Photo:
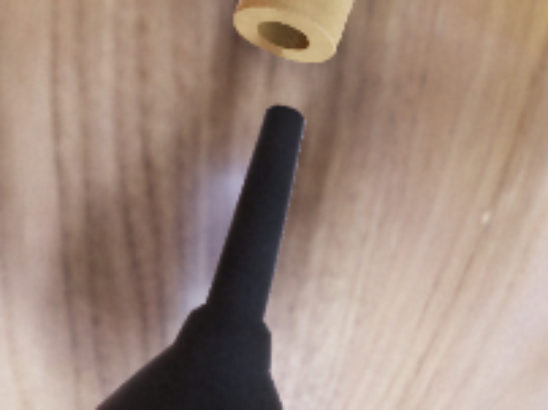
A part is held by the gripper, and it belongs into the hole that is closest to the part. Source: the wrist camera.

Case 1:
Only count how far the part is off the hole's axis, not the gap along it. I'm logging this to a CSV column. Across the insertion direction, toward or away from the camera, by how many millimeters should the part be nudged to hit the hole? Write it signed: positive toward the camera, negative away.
-4

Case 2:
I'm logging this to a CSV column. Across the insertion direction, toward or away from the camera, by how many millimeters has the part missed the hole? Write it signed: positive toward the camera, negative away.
4

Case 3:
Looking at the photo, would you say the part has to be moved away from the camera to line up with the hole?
Yes

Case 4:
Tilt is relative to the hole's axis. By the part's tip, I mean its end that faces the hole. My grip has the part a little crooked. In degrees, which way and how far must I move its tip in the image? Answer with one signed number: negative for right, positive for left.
-6°

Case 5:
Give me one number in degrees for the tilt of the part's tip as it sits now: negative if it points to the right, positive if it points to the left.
+6°

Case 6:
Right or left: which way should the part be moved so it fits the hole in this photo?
left

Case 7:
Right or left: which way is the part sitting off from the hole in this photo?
right
